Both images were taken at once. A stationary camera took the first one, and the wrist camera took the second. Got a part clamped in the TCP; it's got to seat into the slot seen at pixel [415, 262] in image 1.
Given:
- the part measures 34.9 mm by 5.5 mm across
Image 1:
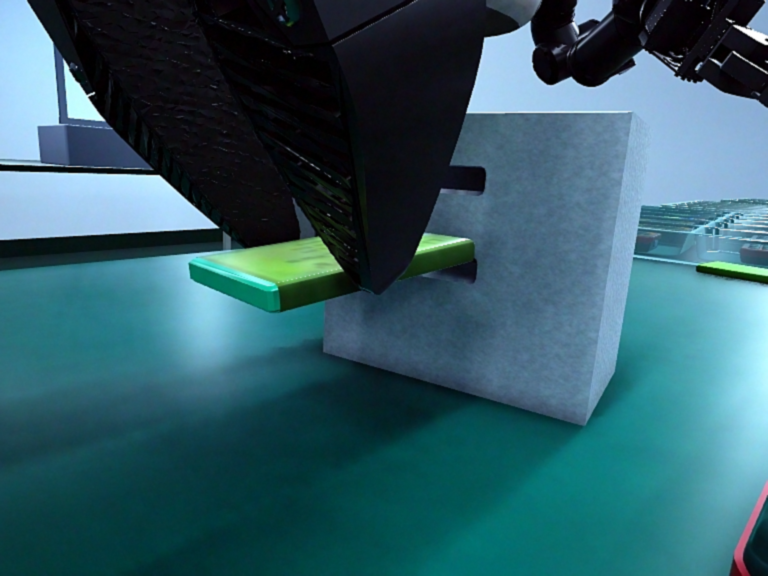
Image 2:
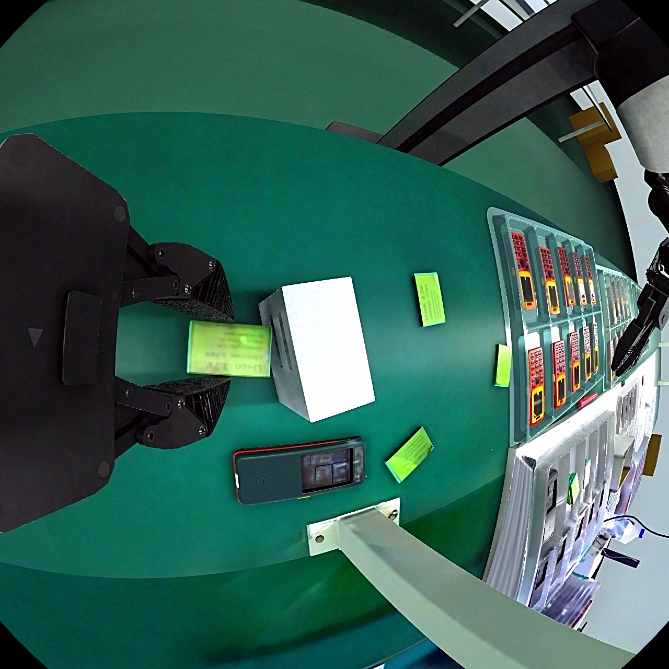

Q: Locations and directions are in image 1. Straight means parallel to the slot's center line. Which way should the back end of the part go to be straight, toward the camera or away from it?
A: Toward the camera, by 16.6°.

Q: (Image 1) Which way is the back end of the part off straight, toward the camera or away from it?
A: Away from the camera, by 16.6°.

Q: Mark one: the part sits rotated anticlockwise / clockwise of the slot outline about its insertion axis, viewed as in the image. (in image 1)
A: anticlockwise

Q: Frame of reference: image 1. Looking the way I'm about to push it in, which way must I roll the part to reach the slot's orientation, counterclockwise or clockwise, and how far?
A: Clockwise, 1.8°.

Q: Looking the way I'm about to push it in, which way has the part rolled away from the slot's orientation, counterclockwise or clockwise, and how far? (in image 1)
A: Counterclockwise, 1.8°.

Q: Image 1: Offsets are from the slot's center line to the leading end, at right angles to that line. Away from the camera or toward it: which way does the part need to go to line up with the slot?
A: away

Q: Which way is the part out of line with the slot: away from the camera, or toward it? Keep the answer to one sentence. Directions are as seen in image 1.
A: It is out of line toward the camera.

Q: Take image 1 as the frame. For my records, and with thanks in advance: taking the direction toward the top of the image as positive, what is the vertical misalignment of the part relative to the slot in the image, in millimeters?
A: +4.8 mm
